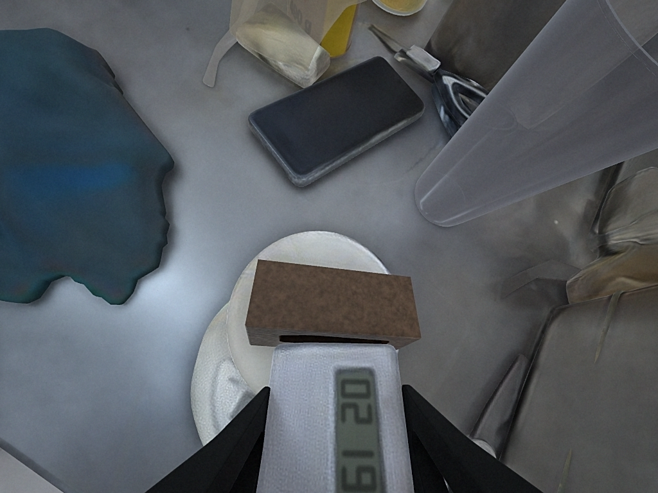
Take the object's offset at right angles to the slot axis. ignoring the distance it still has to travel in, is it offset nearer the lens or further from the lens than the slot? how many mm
nearer the lens, 11 mm
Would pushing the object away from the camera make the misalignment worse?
No
